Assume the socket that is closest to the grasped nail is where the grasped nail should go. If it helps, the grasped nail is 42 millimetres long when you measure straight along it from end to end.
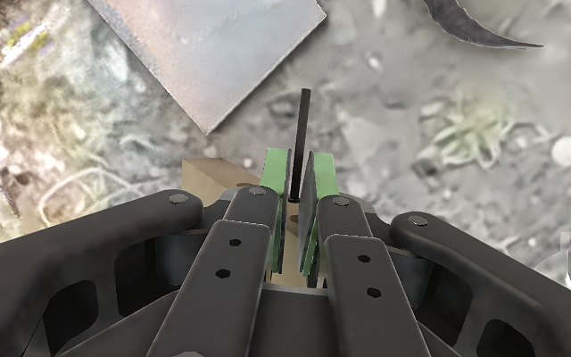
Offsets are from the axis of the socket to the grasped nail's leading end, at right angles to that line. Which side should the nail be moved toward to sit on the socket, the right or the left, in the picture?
right
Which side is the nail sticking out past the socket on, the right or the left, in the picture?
left
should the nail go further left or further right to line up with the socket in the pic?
further right
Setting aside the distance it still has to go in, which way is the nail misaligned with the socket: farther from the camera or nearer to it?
Nearer
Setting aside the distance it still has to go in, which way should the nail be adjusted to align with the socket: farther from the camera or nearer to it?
Farther
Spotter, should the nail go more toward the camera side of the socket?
No
